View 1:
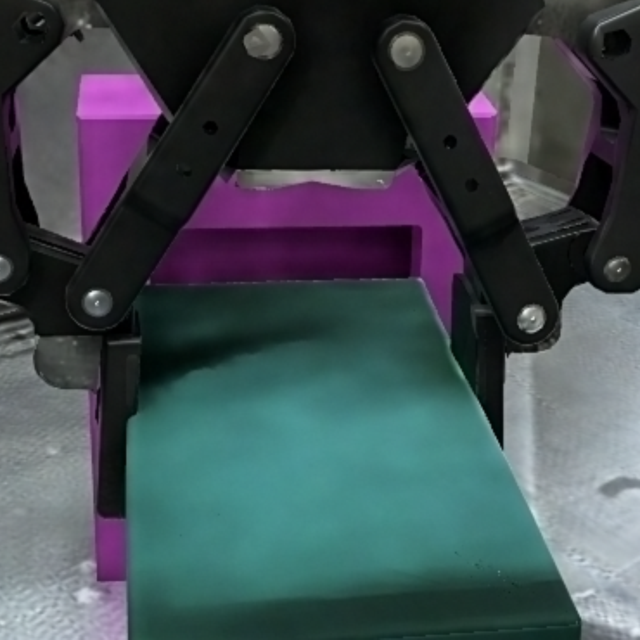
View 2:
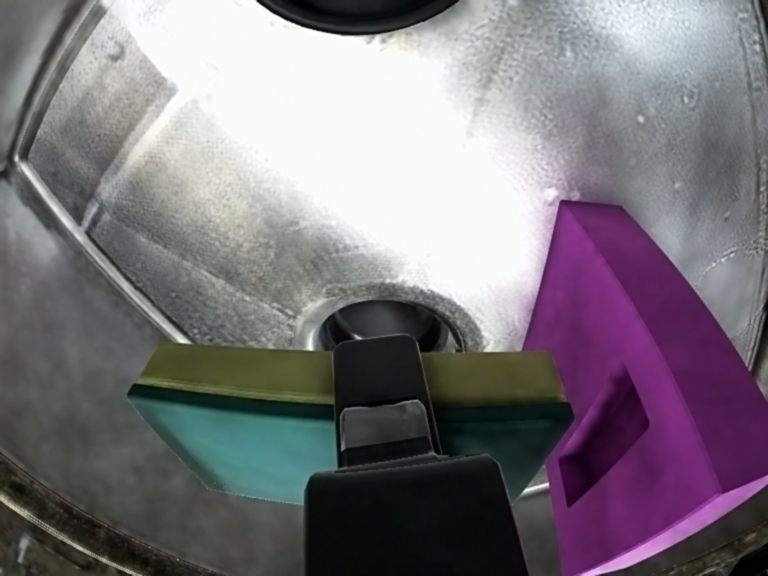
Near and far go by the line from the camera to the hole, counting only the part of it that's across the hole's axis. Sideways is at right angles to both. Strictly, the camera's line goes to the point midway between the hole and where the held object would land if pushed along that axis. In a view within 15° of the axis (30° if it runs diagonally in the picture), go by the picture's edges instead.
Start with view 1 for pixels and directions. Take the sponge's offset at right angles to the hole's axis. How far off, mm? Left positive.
5 mm

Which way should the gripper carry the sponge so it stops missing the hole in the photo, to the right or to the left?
It should carry it to the right.

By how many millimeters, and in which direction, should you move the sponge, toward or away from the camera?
1 mm toward the camera
